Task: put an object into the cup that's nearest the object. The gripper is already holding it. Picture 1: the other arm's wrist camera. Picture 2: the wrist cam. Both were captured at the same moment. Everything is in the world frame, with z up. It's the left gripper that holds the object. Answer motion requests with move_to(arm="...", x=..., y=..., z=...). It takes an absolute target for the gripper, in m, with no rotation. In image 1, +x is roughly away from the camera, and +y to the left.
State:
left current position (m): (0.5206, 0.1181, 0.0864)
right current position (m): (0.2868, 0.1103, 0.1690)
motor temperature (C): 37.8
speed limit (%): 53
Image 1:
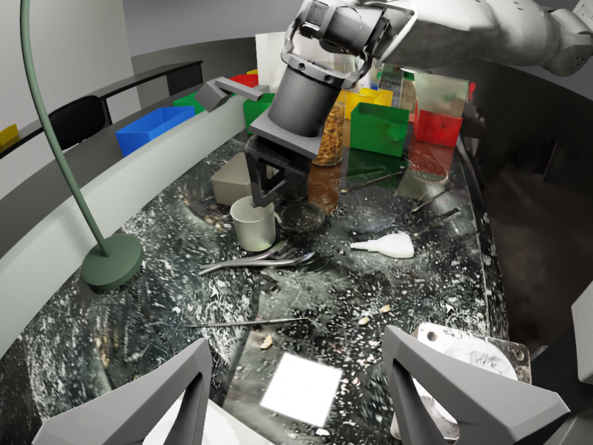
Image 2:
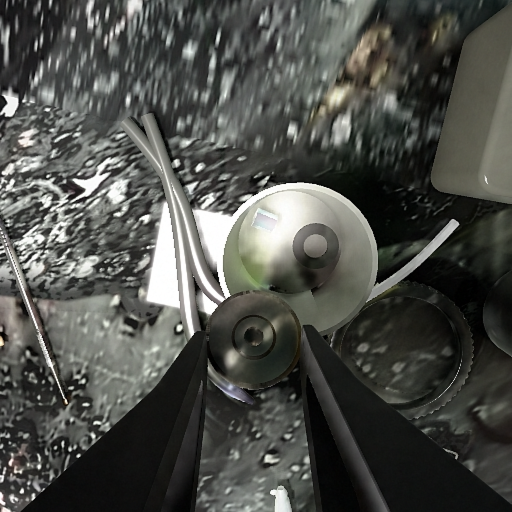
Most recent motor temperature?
37.8 C
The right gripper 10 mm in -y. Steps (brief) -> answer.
Now at (0.2868, 0.1103, 0.1690)
Move by (0.0000, -0.0100, 0.0000)
x: 0.2868 + 0.0000 = 0.2868
y: 0.1103 - 0.0100 = 0.1003
z: 0.1690 + 0.0000 = 0.1690
Answer: move_to(arm="right", x=0.2868, y=0.1003, z=0.1690)
